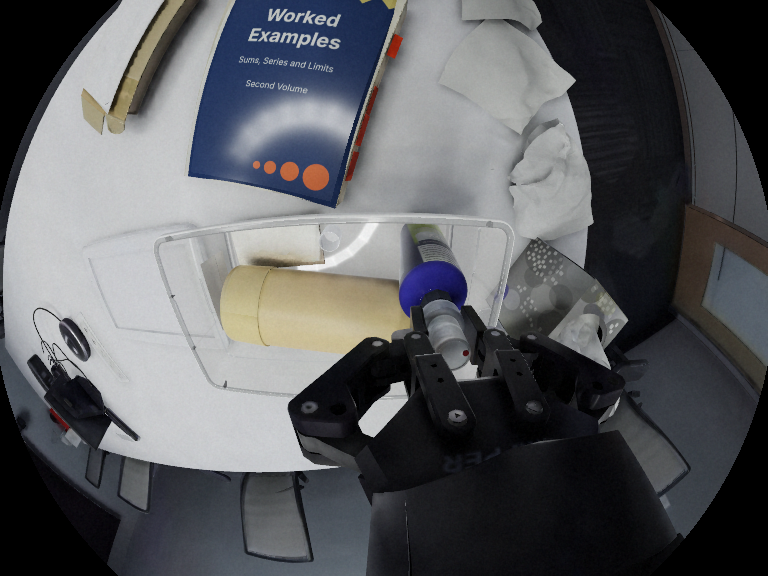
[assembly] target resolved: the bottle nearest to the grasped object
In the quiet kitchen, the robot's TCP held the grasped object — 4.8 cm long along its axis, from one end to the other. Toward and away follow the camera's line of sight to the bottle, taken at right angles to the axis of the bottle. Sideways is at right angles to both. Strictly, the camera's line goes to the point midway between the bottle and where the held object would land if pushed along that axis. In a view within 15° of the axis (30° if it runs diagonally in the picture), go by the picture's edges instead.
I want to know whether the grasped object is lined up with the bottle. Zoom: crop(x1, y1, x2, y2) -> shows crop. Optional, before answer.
crop(350, 250, 510, 410)
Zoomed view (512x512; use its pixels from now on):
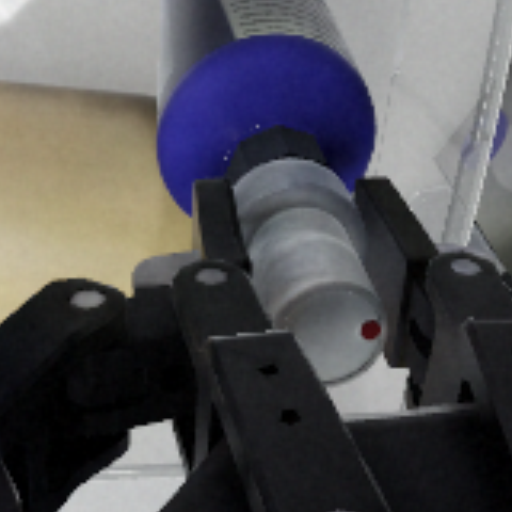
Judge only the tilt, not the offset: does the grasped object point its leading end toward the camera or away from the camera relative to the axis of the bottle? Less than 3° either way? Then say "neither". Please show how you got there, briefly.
If it were straight, the grasped object would be seen about 38° from end-on
It's seen about 24° from end-on
Its rear end leans 38 - 24 = 14° toward the camera, so its leading end points away from the camera
Answer: away
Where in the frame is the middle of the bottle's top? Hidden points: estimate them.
(287, 200)
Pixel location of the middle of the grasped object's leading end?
(287, 223)
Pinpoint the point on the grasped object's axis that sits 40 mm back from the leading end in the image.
(330, 314)
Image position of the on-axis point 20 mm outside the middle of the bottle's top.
(309, 259)
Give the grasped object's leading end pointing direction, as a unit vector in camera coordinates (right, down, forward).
[0.02, -0.25, 0.97]
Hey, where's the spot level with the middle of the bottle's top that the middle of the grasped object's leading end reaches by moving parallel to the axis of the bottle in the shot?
(282, 210)
